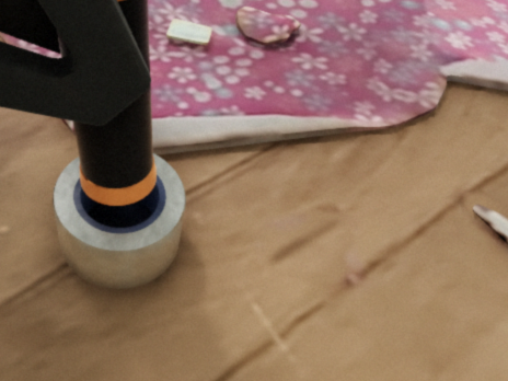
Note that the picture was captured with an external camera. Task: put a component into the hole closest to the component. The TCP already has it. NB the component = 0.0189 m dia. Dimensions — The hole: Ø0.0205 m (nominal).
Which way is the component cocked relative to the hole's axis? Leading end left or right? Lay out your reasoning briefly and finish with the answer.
Leading end at (118, 178)
10 mm back along its center line: (115, 149)
If it were straight, that would be at (118, 152)
The difference has a component of 2.9 px left
At about 4.25 px/mm, that's 2.9 / 4.25 = 0.7 mm
Its top leans asin(0.7 / 10) = 4° that way, so its leading end points right
Final answer: right
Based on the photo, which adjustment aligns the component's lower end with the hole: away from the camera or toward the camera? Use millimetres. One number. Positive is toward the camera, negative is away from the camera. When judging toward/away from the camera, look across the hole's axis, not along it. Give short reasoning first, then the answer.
Leading end at (118, 178), hole at (120, 194)
Gap along the axis ≈ 6.6 mm
Pushed straight in, it lands at (118, 194)
Its miss has a component of 0.5 px away from the camera
Scale that way ≈ 3.09 px/mm
Offset = 0.5 / 3.09 = 0.2 mm
Final answer: 0.2
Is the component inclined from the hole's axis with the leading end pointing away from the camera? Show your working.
Leading end at (118, 178)
10 mm back along its center line: (115, 149)
If it were straight, that would be at (118, 152)
The difference has a component of 3.6 px away from the camera
At about 3.23 px/mm, that's 3.6 / 3.23 = 1.1 mm
Its top leans asin(1.1 / 10) = 6° that way, so its leading end points toward the camera
Final answer: no
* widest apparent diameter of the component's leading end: 76 px
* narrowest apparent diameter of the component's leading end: 54 px
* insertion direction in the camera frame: [-0.10, 0.54, 0.83]
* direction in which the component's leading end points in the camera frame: [-0.03, 0.63, 0.77]
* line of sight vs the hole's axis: 36°
